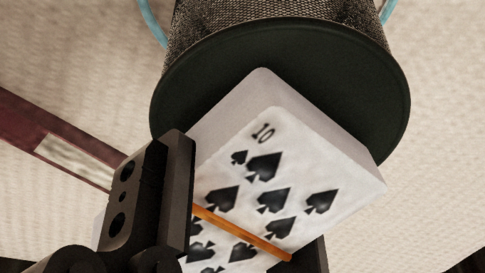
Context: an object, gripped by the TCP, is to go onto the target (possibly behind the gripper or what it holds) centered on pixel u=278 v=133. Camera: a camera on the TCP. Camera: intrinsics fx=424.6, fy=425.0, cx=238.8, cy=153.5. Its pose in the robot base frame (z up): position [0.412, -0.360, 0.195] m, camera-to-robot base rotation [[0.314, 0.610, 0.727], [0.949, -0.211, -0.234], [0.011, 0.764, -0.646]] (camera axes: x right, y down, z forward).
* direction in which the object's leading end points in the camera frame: [-0.14, -0.68, 0.72]

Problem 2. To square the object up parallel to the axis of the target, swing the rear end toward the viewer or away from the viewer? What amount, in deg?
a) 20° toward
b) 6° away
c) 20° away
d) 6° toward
b

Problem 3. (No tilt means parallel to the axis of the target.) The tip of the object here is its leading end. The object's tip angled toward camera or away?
away

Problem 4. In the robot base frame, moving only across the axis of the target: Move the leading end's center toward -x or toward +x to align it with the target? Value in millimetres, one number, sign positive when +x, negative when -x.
-10

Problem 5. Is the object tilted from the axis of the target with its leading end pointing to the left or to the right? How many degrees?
8° left

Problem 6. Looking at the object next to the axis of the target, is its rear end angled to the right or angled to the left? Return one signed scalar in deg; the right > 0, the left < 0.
8
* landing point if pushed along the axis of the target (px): [228, 165]

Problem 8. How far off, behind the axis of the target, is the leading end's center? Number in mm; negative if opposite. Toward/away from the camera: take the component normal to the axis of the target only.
16

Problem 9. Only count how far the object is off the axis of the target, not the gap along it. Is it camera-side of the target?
No.
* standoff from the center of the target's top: 9 mm
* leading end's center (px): [228, 186]

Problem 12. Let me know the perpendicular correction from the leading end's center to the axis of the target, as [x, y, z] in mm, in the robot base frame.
[-10.2, 21.2, 0.0]
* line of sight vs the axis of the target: 47°
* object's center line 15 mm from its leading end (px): [233, 220]
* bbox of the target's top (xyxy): [149, 21, 411, 205]
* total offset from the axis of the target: 24 mm
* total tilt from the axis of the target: 10°
